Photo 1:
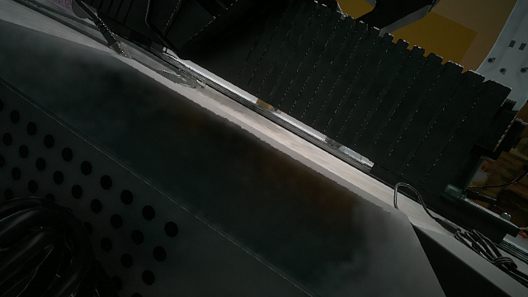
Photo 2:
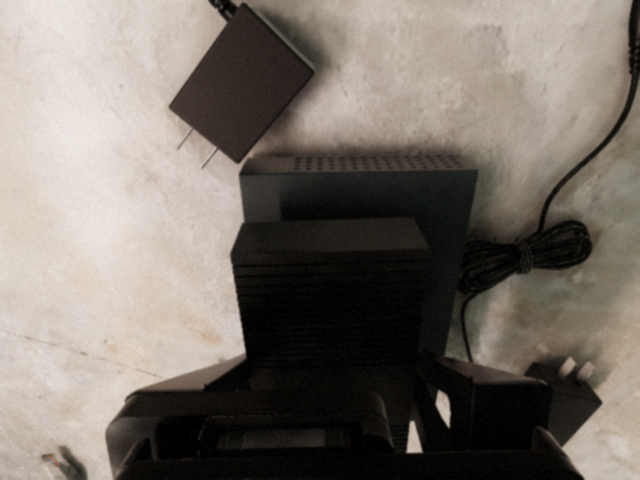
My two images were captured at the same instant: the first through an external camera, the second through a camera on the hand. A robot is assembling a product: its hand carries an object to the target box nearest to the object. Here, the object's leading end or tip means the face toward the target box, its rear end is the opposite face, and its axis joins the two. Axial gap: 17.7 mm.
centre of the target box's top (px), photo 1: [200, 124]
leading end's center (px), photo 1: [228, 76]
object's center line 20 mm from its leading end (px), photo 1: [253, 24]
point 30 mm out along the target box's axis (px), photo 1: [240, 39]
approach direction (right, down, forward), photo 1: [-0.45, 0.87, 0.19]
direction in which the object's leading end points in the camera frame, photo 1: [-0.46, 0.87, 0.20]
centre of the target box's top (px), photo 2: [353, 321]
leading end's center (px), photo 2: [330, 353]
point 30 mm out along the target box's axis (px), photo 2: [359, 365]
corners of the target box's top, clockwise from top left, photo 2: [237, 173], [480, 170], [433, 422], [266, 424]
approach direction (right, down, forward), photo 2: [-0.01, -0.47, 0.88]
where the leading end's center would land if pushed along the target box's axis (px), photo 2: [329, 328]
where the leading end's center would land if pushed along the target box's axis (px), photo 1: [207, 119]
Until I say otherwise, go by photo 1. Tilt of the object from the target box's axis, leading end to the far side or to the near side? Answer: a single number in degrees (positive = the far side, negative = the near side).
1
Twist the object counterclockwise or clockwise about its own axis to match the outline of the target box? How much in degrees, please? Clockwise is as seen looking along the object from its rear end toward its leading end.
clockwise, 1°
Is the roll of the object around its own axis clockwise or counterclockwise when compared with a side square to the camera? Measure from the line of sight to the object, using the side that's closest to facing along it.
clockwise
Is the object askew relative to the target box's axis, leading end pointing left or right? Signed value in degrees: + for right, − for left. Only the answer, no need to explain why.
-1
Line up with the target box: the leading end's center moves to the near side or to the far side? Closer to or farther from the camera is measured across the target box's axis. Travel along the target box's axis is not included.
near side
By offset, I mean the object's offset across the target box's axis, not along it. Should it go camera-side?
Yes.
